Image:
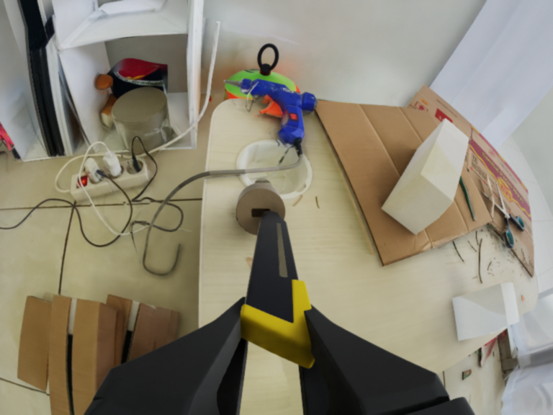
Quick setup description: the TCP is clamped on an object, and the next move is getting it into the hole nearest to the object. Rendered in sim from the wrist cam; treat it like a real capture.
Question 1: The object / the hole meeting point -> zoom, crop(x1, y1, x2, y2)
crop(220, 170, 320, 270)
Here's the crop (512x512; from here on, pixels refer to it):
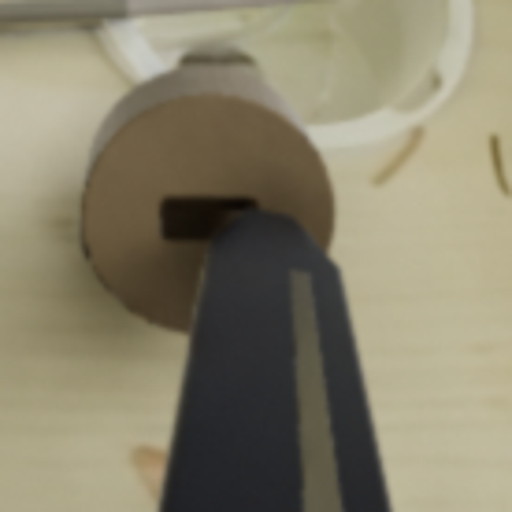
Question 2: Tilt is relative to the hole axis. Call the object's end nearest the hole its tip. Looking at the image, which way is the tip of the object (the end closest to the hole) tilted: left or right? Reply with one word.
right
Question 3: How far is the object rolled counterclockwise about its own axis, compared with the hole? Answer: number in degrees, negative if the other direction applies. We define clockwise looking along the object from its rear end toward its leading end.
-10
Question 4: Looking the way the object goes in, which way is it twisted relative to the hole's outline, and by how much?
Clockwise, 10°
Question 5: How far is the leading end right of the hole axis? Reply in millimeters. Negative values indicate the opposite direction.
+9.1
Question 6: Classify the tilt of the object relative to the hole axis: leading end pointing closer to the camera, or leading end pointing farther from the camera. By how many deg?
0°
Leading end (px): (269, 219)
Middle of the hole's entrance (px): (209, 219)
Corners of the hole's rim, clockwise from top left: (160, 196), (258, 197), (257, 241), (159, 240)
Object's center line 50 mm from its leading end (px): (270, 354)
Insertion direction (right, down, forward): [-0.11, -0.28, 0.95]
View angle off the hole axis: 18°
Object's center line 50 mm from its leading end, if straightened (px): (309, 344)
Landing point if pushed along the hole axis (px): (268, 215)
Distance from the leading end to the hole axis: 9.3 mm
